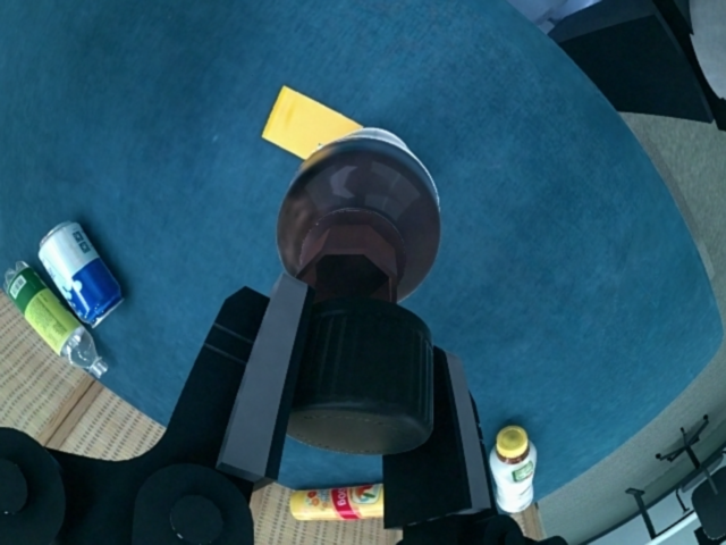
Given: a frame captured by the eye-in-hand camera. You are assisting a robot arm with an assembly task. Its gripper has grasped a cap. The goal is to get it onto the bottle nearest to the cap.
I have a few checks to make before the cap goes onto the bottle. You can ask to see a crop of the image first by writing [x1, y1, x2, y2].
[260, 220, 530, 490]
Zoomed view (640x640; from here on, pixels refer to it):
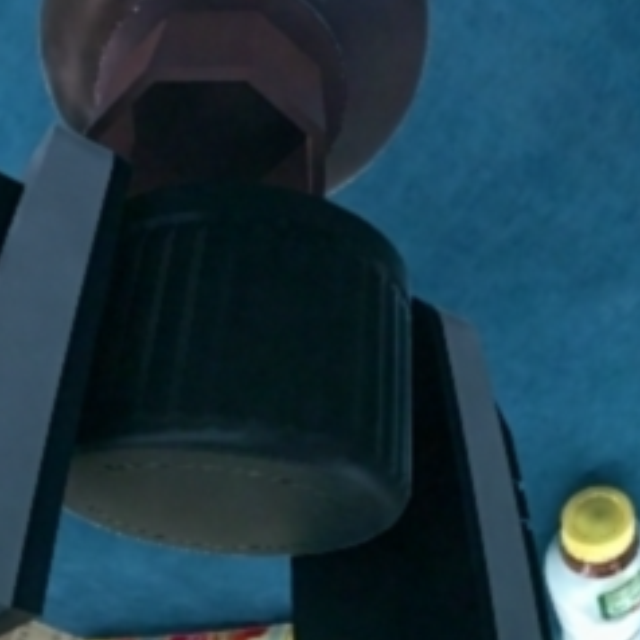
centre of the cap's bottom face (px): (239, 296)
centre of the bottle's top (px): (205, 178)
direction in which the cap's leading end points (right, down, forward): [0.10, -0.70, 0.71]
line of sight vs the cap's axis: 57 degrees
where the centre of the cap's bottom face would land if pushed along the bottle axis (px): (247, 218)
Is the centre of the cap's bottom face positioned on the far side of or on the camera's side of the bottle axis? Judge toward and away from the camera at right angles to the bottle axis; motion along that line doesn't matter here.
far side
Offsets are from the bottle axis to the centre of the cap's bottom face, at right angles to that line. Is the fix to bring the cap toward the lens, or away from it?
Toward the lens, 4 mm.
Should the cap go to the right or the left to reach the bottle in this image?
The left
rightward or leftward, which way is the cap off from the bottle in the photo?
rightward
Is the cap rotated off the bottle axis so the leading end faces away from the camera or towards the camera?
towards
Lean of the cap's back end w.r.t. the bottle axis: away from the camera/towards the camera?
away
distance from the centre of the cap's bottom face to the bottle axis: 6 mm
